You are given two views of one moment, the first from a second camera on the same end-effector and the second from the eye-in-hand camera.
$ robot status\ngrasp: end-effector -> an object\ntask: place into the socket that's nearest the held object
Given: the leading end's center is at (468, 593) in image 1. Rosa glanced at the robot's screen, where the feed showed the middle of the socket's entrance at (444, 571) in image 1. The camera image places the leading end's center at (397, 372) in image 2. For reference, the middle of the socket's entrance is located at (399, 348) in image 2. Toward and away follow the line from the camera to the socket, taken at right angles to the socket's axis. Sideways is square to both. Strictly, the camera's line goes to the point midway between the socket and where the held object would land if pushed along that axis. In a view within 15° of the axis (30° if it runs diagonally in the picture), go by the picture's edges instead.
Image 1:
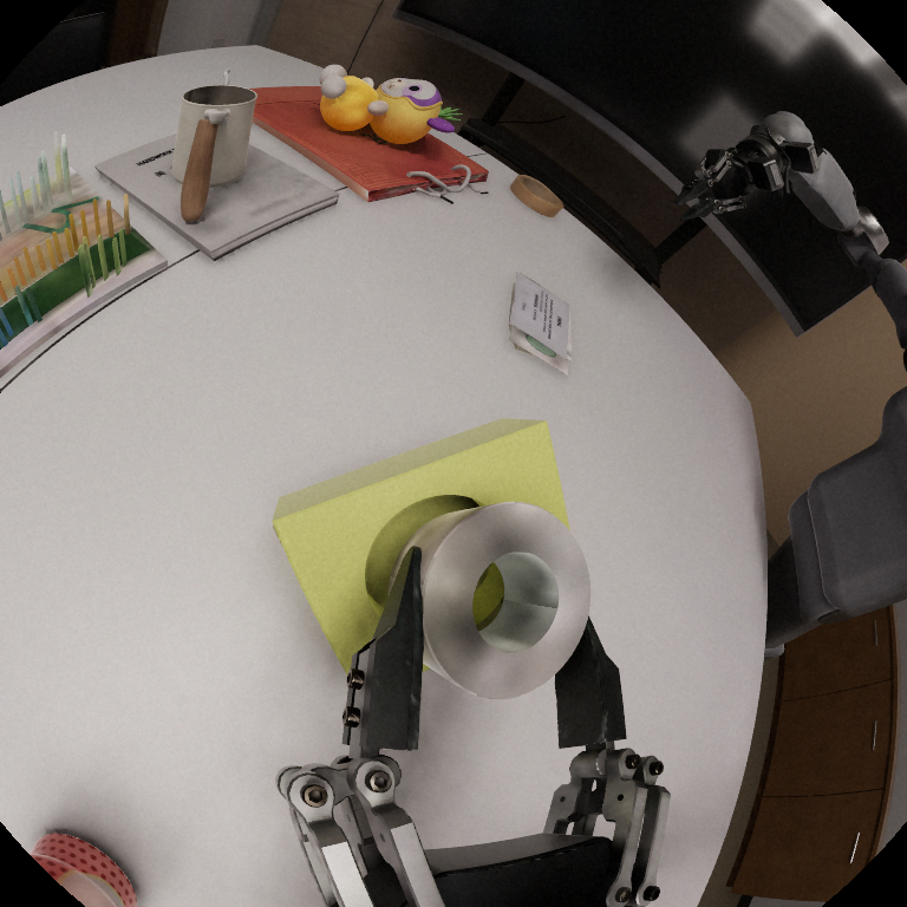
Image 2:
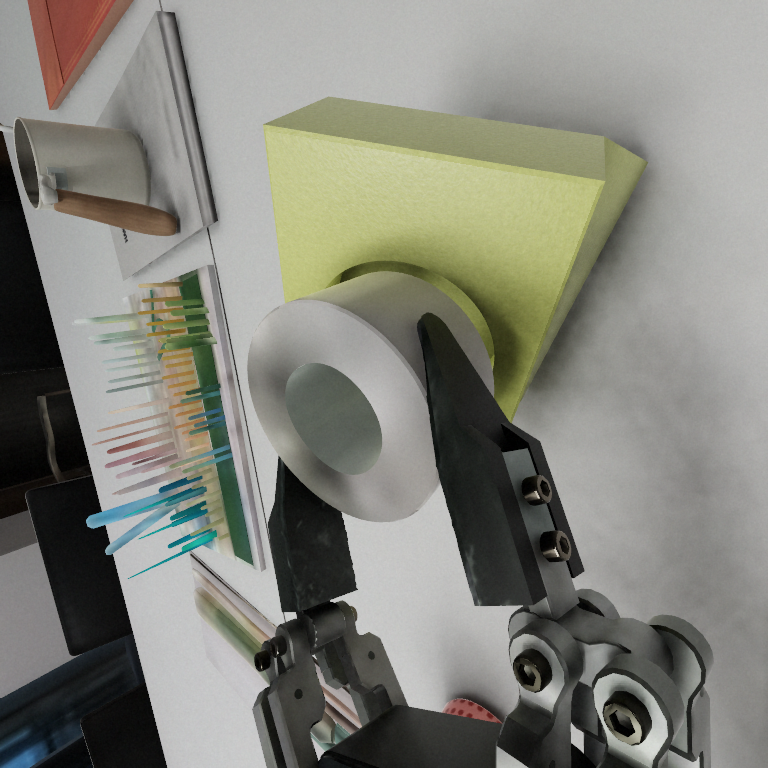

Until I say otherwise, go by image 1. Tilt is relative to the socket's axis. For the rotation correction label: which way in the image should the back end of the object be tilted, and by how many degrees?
Left, 16°
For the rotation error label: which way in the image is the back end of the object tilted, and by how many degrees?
Right, 16°
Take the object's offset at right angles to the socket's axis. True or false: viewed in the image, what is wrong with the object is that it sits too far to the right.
True
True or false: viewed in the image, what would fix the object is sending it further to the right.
False
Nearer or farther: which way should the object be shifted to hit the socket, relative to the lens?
Nearer
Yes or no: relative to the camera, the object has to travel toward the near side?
Yes
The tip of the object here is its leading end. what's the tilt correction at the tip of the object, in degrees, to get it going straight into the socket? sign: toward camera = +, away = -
+10°
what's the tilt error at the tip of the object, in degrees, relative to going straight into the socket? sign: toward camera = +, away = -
-10°
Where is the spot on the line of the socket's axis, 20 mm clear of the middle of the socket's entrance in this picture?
(462, 592)
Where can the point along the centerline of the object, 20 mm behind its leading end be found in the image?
(496, 598)
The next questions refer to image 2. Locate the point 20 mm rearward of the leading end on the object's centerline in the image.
(359, 400)
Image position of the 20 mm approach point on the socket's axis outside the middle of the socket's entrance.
(379, 385)
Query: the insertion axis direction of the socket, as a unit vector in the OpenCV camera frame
[0.34, -0.64, 0.69]
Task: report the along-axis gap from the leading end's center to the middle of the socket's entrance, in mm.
15 mm
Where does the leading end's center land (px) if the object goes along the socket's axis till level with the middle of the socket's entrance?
(412, 344)
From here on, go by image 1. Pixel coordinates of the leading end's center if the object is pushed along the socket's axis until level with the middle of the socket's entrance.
(453, 577)
